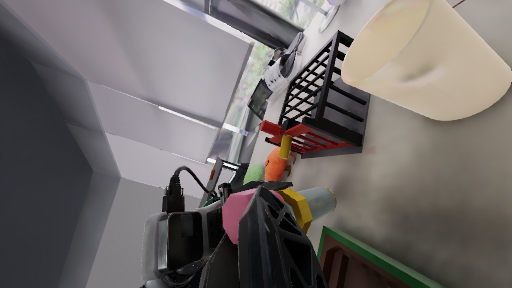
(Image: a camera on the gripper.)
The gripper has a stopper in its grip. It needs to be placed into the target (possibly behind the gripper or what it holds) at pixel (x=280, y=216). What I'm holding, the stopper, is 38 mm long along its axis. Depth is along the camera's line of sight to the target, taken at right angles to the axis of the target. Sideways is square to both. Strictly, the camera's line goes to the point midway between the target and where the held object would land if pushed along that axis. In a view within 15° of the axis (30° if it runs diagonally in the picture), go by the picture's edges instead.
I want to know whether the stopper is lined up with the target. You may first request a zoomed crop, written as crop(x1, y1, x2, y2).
crop(220, 150, 320, 250)
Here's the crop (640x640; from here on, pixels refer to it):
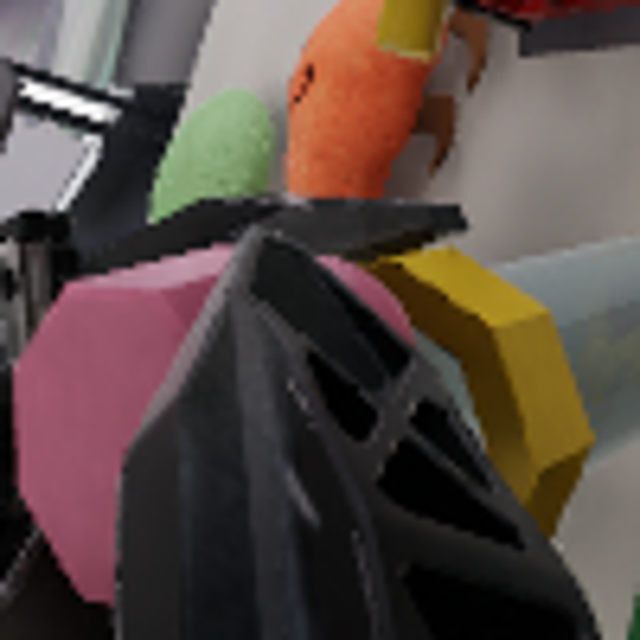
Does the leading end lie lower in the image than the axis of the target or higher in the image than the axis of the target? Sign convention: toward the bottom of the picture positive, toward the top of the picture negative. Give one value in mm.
-8.9
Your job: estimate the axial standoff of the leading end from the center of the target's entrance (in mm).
5.5 mm
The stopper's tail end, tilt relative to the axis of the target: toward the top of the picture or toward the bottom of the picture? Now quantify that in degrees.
down, 4 degrees
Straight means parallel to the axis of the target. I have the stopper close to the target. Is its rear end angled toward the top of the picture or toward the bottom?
Bottom
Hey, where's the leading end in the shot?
(346, 349)
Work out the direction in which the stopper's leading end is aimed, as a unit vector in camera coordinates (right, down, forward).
[0.62, 0.06, 0.78]
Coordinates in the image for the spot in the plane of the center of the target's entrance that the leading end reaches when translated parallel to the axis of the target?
(374, 341)
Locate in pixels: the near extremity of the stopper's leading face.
(416, 323)
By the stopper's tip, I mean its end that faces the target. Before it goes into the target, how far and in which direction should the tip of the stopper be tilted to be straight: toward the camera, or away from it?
3° toward the camera
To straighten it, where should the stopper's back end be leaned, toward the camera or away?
It should be leaned away from the camera.
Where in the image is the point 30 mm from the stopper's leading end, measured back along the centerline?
(173, 423)
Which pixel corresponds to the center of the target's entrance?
(386, 424)
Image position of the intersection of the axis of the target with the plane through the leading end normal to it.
(359, 434)
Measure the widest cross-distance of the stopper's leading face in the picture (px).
186 px
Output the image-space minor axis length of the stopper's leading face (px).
142 px
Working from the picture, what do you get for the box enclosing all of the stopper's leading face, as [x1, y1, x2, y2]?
[276, 260, 424, 440]
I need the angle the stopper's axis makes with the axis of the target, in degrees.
5 degrees
